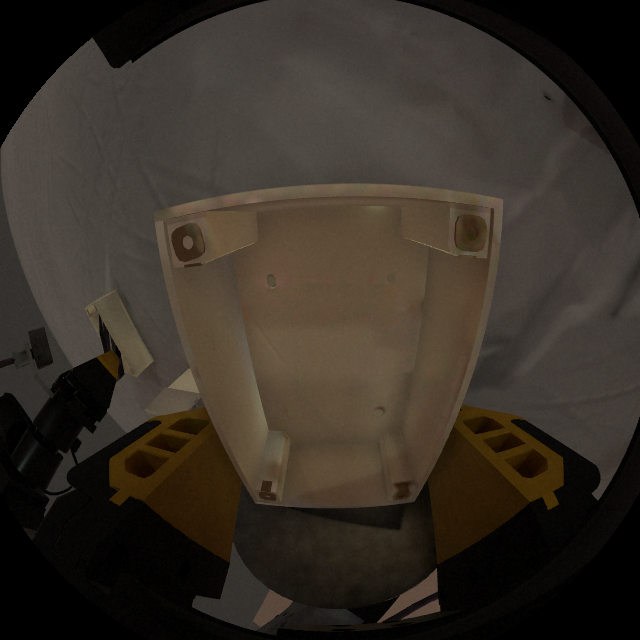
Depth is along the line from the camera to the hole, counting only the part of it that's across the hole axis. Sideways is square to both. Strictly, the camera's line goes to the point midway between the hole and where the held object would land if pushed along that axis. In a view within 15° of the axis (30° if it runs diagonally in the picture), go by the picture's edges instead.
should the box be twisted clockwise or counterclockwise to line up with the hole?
clockwise
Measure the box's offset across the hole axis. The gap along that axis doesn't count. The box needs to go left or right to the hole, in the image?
Left
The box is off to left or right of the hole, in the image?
Right
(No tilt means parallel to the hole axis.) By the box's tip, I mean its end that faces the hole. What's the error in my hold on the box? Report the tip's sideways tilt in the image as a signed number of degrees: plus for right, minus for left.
-13°
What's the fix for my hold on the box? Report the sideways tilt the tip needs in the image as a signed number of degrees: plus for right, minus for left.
13°
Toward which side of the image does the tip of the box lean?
Left
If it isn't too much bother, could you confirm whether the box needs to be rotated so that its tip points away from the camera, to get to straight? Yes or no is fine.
No
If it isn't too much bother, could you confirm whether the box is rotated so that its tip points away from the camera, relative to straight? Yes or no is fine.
Yes
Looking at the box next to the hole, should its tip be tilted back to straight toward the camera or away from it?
Its tip should be tilted back toward the camera.
